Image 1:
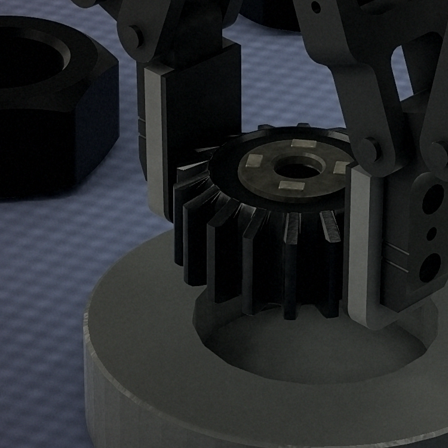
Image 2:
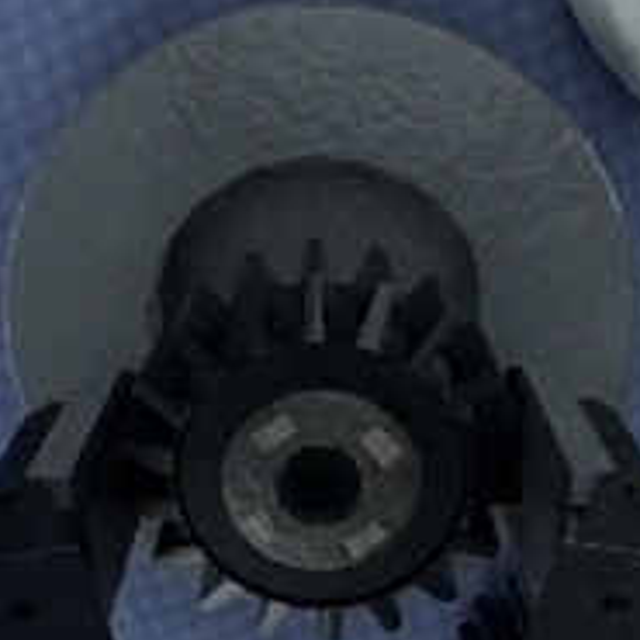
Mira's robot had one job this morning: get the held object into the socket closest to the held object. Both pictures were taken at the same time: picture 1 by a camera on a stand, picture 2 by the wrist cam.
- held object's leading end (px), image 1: (296, 257)
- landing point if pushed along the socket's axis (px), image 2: (322, 373)
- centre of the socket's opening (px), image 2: (319, 329)
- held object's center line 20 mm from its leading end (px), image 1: (297, 175)
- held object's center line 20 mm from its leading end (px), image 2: (321, 477)
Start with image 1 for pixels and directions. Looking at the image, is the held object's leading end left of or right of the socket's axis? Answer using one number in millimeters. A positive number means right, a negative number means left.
-4.7
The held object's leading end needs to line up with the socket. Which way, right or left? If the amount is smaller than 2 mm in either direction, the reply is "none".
right
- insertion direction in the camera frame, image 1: [-0.03, 0.87, 0.49]
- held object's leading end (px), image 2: (321, 416)
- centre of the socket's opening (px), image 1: (316, 316)
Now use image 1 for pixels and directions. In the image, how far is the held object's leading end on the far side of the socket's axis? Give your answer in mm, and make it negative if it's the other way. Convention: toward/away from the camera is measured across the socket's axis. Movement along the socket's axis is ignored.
-5.6
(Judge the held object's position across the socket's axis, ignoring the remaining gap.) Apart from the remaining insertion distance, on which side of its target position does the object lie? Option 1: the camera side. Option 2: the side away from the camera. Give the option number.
1
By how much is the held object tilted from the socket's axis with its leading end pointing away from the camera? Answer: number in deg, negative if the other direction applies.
1
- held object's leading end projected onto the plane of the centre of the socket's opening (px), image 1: (294, 329)
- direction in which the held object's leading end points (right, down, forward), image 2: [-0.03, -0.25, 0.97]
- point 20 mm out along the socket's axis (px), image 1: (318, 237)
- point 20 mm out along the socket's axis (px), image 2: (317, 372)
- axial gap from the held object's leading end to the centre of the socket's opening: 18.1 mm
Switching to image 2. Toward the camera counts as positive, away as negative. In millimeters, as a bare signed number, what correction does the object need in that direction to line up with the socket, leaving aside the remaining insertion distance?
7.3
